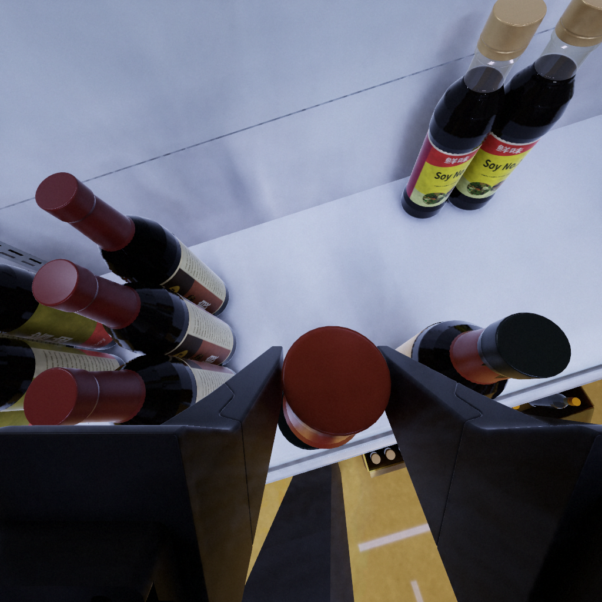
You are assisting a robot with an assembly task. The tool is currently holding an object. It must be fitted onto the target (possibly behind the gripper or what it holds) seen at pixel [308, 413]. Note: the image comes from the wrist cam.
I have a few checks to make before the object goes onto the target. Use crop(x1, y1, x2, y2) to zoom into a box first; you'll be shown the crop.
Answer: crop(250, 330, 410, 490)
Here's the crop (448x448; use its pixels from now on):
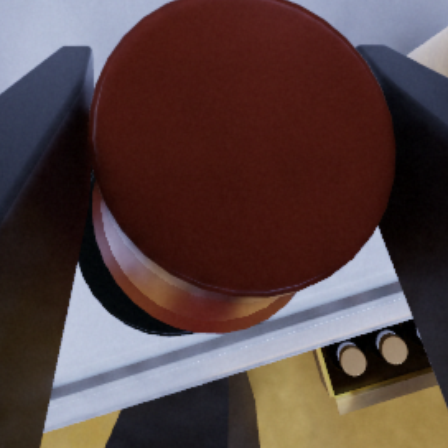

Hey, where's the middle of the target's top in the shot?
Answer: (164, 233)

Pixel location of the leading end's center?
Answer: (206, 205)

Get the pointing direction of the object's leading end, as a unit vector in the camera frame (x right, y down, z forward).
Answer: [0.00, 0.47, 0.88]

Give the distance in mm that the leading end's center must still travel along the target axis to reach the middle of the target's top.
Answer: Can't tell exactly when looking along the axis: about 0 to 9 mm. A look from the side would settle it.

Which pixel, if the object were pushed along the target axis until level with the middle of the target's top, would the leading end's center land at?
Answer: (207, 203)

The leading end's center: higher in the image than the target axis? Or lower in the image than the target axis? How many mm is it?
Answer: Higher, 5.0 mm

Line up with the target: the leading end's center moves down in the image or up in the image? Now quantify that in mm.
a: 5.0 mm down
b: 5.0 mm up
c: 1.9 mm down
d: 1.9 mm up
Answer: a

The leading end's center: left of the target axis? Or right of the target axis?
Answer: Right

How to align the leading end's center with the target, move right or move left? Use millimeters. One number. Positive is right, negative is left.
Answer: -7.6

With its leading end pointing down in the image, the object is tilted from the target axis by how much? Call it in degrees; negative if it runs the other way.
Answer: +12

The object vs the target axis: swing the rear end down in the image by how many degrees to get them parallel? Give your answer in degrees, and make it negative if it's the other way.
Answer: +12

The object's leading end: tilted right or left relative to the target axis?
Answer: Left

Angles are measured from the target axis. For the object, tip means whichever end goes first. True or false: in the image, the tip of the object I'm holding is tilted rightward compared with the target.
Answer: False
